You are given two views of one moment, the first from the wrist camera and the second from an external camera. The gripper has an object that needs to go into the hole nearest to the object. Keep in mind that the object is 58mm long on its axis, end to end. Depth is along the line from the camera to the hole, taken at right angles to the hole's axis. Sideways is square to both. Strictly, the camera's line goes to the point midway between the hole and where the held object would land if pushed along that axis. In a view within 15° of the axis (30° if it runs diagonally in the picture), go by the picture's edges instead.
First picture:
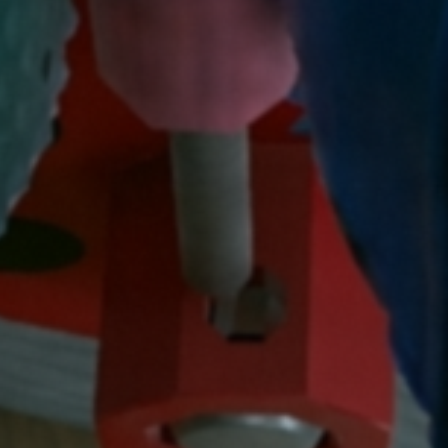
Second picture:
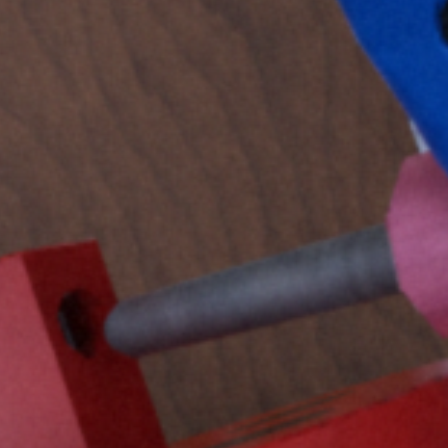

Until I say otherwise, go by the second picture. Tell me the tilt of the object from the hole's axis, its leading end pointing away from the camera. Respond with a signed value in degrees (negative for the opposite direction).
-1
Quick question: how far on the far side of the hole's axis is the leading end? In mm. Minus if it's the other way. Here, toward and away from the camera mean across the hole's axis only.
+2
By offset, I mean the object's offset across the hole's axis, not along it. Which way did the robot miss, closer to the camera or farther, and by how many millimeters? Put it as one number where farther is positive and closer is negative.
+2 mm
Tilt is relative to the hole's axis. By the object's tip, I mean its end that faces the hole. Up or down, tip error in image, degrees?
Up 6°
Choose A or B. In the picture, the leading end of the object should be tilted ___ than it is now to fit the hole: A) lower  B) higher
A
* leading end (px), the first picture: (217, 278)
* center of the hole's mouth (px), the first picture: (246, 303)
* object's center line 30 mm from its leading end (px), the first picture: (202, 52)
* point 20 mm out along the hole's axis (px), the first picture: (244, 192)
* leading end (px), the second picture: (115, 332)
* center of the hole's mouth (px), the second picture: (85, 323)
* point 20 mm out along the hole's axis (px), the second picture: (266, 243)
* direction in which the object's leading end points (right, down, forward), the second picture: [-0.69, 0.11, 0.72]
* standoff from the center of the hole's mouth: 1 mm
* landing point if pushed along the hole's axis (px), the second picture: (108, 335)
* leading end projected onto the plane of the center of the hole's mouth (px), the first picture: (217, 282)
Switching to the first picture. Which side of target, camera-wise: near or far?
Far.
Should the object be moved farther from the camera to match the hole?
No
